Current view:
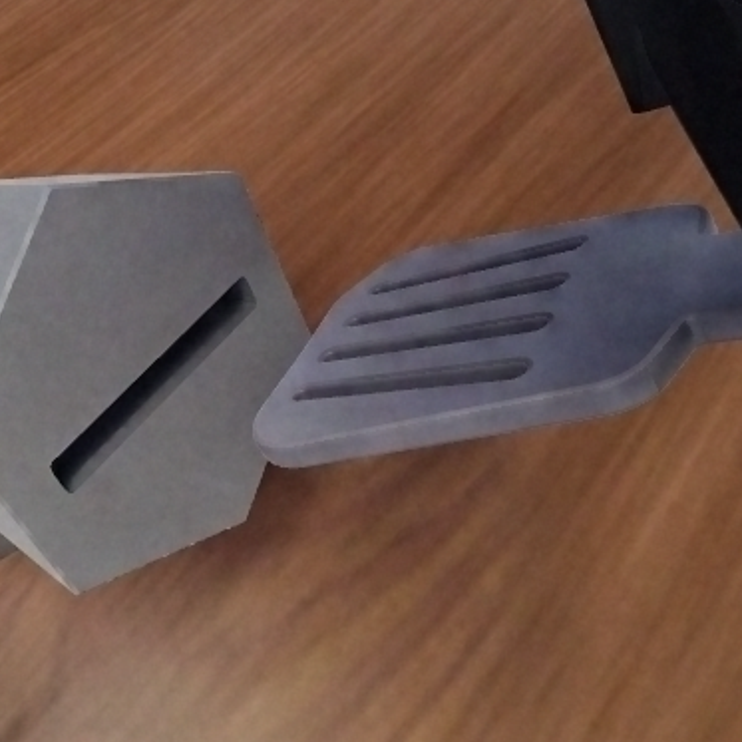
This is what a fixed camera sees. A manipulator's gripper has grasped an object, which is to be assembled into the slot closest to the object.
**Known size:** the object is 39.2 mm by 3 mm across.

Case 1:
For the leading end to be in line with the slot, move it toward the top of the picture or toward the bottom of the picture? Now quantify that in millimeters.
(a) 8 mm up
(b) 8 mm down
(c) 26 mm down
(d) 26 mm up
b
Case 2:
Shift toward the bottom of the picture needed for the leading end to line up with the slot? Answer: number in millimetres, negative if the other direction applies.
8
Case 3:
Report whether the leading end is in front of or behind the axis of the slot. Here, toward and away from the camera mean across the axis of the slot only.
Behind
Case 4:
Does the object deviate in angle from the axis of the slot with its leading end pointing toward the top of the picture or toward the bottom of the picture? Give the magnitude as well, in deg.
18° down
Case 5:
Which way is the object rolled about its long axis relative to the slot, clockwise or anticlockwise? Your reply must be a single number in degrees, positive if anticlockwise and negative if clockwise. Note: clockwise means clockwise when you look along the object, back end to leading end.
-4
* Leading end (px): (305, 354)
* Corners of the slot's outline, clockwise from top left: (47, 466), (244, 273), (258, 304), (70, 496)
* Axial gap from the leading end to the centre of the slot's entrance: 23 mm
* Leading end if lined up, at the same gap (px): (278, 417)
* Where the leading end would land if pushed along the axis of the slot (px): (186, 326)
